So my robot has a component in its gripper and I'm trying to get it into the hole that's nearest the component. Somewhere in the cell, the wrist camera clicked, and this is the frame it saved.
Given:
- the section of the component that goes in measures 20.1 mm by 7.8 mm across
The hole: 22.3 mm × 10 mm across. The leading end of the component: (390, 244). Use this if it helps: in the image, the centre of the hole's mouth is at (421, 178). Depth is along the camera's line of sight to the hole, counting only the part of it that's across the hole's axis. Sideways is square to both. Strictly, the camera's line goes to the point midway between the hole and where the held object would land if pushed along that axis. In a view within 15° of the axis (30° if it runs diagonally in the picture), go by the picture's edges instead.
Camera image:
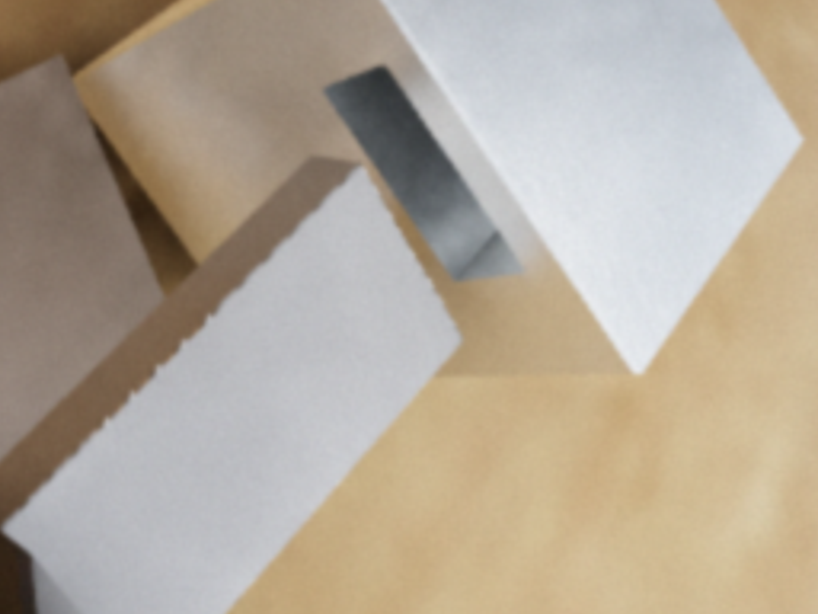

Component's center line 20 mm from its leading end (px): (233, 407)
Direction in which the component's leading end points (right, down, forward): [0.68, -0.59, 0.43]
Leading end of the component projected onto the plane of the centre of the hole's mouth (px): (420, 212)
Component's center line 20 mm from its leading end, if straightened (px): (241, 400)
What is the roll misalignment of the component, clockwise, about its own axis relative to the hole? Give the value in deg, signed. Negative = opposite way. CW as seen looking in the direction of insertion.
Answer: 12
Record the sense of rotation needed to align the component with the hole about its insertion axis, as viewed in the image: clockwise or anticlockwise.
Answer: anticlockwise
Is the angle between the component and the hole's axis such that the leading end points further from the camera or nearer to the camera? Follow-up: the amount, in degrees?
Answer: 9° nearer
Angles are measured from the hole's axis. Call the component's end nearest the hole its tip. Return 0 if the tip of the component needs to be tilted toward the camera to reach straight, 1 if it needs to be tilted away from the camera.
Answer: 1
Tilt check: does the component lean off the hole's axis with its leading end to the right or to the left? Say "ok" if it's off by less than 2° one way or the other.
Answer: ok
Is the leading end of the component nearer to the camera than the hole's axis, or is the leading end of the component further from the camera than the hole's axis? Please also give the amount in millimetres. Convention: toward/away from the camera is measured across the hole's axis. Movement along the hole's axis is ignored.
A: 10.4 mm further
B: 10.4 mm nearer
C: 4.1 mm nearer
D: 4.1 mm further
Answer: D
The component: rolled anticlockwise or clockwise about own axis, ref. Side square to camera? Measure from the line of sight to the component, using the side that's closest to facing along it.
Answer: Clockwise
